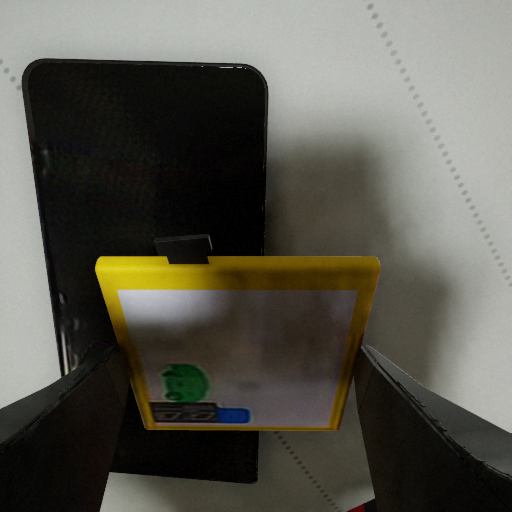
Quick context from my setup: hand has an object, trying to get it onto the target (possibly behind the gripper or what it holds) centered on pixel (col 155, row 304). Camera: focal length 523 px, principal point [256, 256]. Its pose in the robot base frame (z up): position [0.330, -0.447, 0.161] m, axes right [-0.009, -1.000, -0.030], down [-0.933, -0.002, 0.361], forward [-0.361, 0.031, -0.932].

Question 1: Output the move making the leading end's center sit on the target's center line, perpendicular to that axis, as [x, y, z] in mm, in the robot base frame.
[0.8, 30.0, 0.0]
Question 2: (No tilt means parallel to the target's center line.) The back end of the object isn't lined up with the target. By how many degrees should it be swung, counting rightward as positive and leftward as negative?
-7.8°
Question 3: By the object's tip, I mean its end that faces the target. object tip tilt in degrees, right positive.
-7.8
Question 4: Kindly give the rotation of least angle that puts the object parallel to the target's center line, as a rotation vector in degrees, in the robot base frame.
[-1, 25, 0]
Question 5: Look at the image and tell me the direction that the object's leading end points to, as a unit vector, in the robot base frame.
[0.42, 0.01, -0.91]
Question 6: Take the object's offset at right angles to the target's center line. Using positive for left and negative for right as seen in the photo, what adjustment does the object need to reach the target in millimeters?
+28.9 mm
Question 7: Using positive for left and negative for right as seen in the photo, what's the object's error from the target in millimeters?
-28.9 mm
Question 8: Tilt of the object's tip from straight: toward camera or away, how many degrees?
Toward, 23.6°
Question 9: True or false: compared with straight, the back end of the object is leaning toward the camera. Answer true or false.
false
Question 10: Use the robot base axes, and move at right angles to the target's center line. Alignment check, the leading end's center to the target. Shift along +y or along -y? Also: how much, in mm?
30.0 mm +y
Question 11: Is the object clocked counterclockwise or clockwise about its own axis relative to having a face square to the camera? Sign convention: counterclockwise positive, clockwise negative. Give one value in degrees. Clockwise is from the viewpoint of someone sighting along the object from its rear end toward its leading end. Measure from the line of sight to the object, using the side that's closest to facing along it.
+2.3
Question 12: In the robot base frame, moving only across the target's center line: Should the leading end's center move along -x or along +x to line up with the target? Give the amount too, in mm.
0.8 mm +x
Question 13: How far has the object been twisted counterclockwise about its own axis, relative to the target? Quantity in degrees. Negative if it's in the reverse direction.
+0.6
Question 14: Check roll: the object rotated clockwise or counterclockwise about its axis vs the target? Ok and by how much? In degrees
0.6° counterclockwise
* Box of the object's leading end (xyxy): [94, 251, 379, 420]
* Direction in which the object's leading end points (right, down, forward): [0.01, -0.72, 0.70]
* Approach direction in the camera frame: [0.03, -0.36, 0.93]
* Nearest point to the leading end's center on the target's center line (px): [134, 348]
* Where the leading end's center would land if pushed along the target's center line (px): [245, 306]
